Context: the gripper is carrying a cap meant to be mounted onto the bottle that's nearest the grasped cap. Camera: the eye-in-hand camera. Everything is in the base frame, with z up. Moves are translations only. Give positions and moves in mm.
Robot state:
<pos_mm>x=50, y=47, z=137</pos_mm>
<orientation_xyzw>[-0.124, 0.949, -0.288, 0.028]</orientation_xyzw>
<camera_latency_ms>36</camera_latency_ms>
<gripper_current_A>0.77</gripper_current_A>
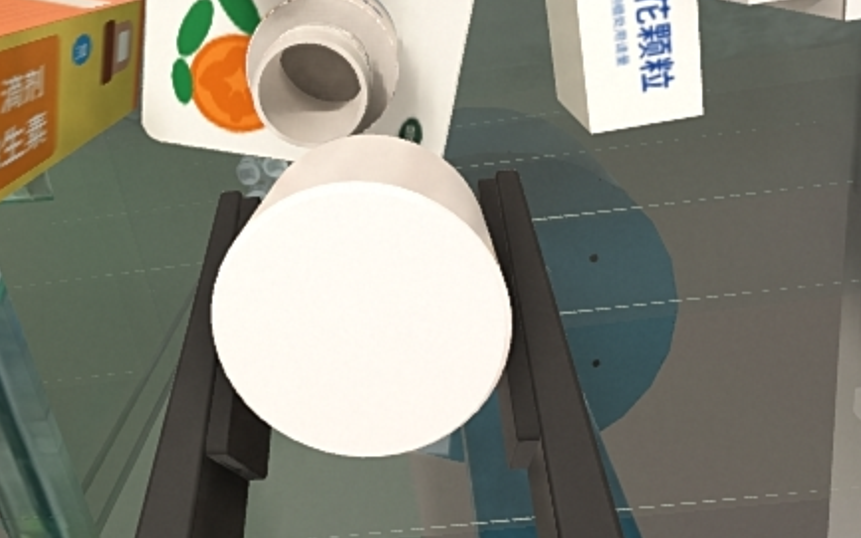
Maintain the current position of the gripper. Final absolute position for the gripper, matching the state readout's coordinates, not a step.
x=50, y=47, z=137

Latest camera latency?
36 ms
